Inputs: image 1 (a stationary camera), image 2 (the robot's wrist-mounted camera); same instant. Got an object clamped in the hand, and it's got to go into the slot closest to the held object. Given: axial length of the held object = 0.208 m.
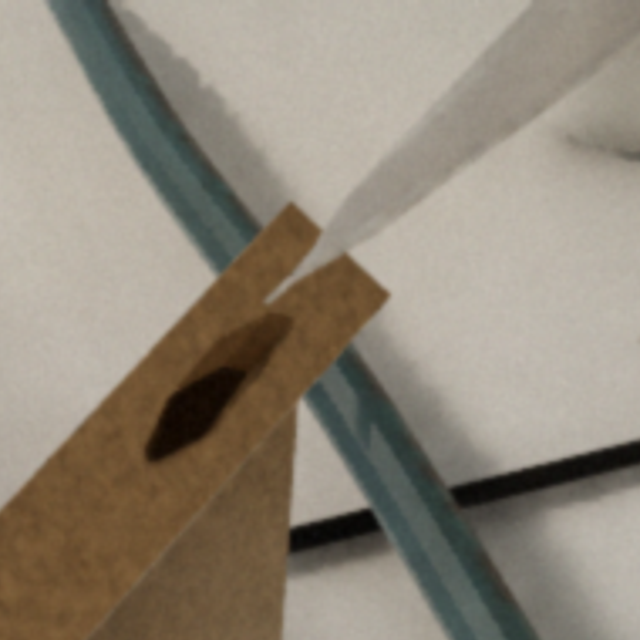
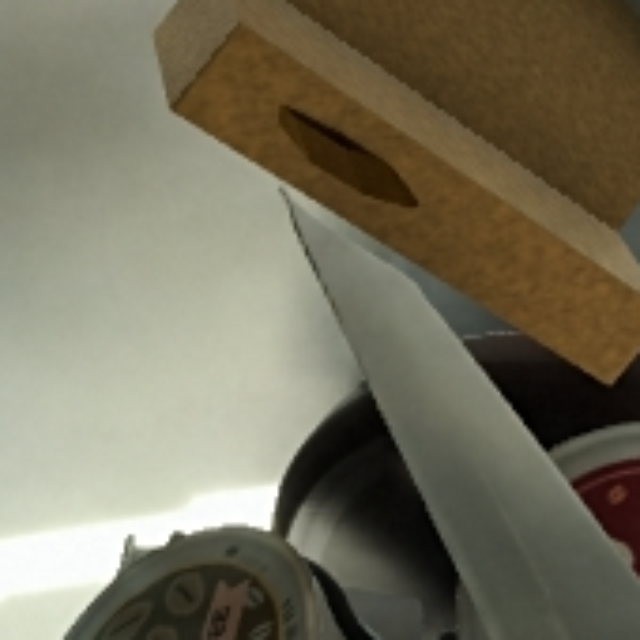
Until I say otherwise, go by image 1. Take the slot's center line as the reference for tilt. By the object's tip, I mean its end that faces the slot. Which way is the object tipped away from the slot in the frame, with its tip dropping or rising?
rising
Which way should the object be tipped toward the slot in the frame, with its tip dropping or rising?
dropping
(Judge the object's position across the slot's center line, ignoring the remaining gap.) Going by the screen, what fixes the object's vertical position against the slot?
Bring it lower
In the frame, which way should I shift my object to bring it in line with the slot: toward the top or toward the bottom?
bottom
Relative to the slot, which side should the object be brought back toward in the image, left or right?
Left
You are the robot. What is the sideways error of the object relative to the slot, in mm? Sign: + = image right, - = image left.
+1.7 mm
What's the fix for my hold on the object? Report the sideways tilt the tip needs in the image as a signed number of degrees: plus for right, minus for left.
3°
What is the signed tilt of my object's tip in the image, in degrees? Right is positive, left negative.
-3°
